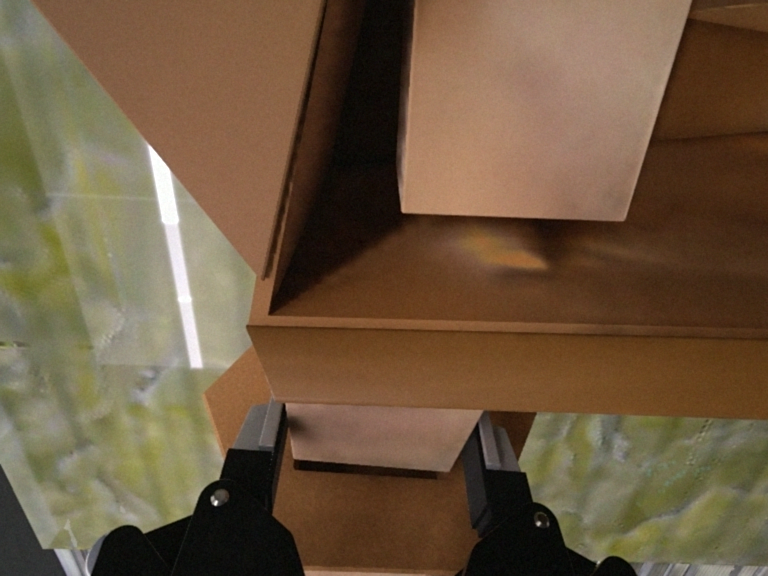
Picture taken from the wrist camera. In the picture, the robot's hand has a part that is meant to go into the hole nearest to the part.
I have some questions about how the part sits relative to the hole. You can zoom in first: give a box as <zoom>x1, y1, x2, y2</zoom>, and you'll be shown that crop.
<zoom>230, 280, 520, 570</zoom>
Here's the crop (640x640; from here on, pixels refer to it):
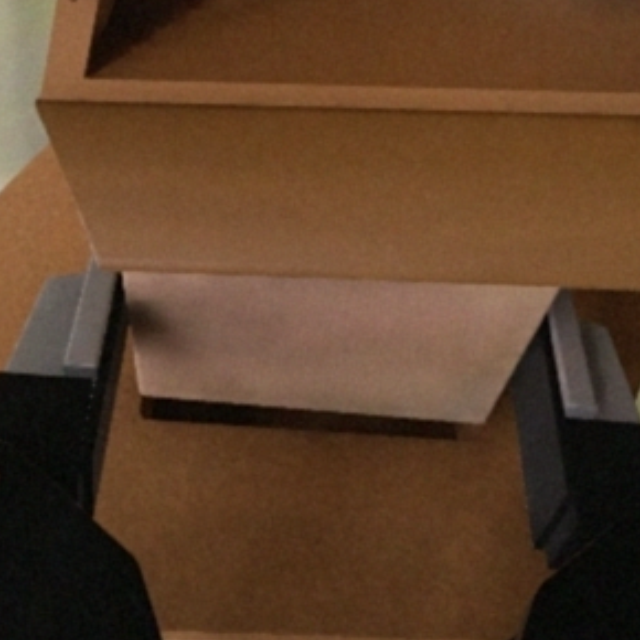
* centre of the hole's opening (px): (316, 271)
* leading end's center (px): (319, 249)
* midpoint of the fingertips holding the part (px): (329, 248)
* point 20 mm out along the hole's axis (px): (324, 216)
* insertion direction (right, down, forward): [-0.09, 0.67, 0.73]
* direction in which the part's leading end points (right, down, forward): [-0.11, 0.63, 0.77]
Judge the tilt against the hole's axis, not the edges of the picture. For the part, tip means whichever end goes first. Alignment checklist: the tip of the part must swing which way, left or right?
right
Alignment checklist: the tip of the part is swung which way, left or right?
left
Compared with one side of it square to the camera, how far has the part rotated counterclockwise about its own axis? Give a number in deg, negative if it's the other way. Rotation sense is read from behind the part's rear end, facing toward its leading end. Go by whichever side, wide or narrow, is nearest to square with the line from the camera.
9
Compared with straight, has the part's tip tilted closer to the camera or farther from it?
Farther from the camera.
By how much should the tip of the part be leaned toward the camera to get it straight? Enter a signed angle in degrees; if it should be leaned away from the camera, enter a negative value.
3°
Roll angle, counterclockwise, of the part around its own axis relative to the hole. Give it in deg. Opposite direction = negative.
0
